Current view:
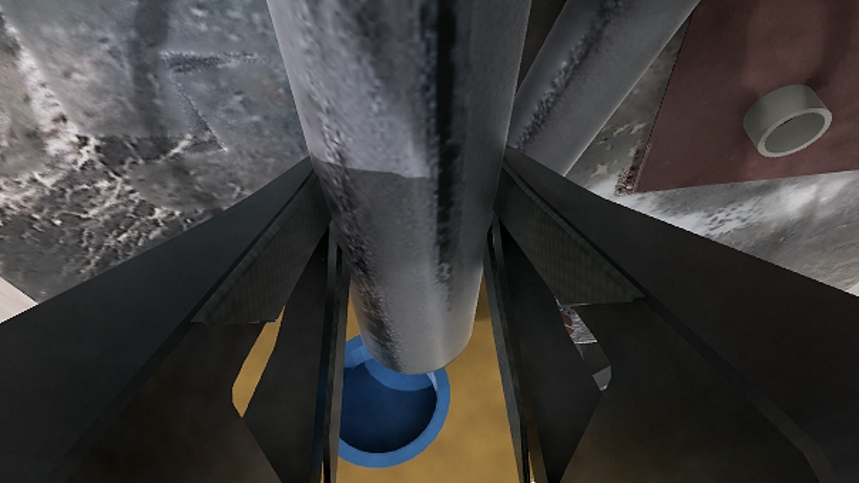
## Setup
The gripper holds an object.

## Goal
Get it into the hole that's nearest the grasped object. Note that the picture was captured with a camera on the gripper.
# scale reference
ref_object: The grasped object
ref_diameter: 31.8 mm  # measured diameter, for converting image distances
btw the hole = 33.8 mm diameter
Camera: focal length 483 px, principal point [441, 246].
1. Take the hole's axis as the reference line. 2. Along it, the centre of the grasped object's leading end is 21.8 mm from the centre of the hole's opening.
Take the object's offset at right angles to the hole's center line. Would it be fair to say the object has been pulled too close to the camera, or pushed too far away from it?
pushed

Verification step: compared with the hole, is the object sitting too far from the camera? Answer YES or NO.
YES

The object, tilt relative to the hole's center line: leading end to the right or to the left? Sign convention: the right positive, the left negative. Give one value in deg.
-1
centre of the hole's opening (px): [381, 393]
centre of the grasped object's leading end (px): [416, 319]
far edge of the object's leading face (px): [406, 271]
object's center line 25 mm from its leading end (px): [414, 273]
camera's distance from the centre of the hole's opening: 15.3 cm
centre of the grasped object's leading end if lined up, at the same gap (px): [373, 368]
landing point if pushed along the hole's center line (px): [418, 349]
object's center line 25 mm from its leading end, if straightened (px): [412, 274]
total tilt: 1°
